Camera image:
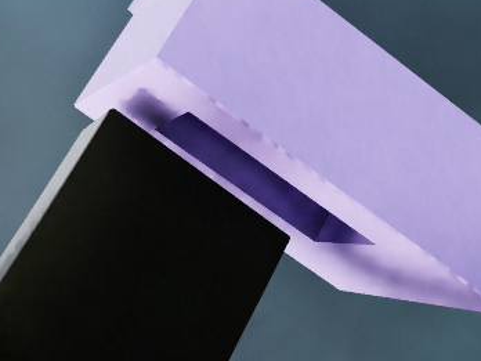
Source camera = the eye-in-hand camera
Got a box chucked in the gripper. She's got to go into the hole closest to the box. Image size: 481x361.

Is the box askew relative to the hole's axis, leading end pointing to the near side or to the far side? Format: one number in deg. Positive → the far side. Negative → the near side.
4

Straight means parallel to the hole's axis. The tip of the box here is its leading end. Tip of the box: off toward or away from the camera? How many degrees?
Away, 4°

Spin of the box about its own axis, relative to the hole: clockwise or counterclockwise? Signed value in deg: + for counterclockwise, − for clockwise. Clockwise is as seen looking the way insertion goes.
-1

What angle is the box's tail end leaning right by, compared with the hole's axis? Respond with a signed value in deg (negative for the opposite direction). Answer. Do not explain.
0

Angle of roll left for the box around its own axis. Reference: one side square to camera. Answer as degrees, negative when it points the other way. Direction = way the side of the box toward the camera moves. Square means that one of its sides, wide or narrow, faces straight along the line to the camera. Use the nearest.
-17
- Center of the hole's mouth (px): (257, 182)
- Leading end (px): (181, 178)
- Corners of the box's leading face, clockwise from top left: (79, 123), (112, 105), (291, 237), (239, 239)
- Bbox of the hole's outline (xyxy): [148, 111, 376, 245]
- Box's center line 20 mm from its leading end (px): (135, 257)
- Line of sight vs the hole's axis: 75°
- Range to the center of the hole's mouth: 18.9 cm
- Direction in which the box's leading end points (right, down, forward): [0.50, -0.79, 0.36]

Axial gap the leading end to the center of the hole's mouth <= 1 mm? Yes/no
No
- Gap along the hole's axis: 8.2 mm
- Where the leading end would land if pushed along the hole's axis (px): (200, 147)
